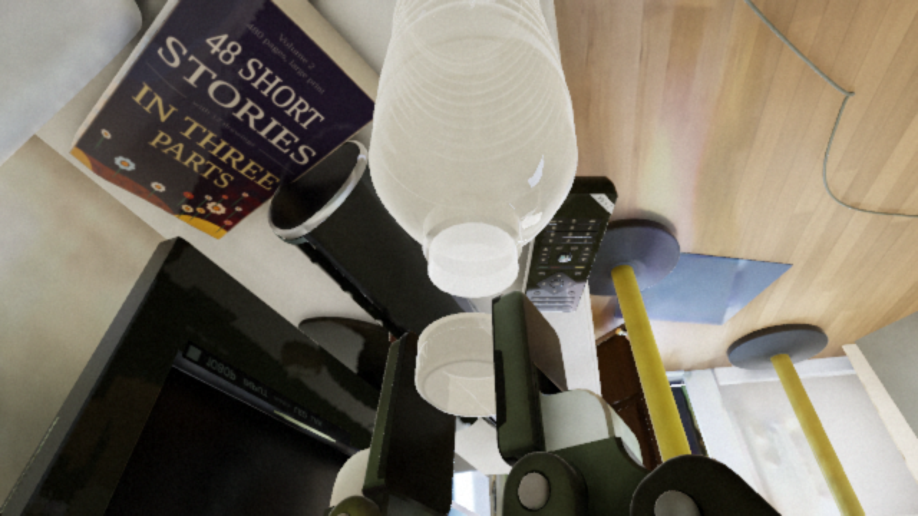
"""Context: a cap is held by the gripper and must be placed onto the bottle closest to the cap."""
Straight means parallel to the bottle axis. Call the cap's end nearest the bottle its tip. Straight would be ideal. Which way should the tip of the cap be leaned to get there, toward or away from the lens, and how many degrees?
Toward the lens, 9.4°

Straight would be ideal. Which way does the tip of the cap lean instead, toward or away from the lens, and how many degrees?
Away from the lens, 9.4°

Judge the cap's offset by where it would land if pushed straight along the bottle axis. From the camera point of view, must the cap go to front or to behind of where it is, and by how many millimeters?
To front, 14.2 mm
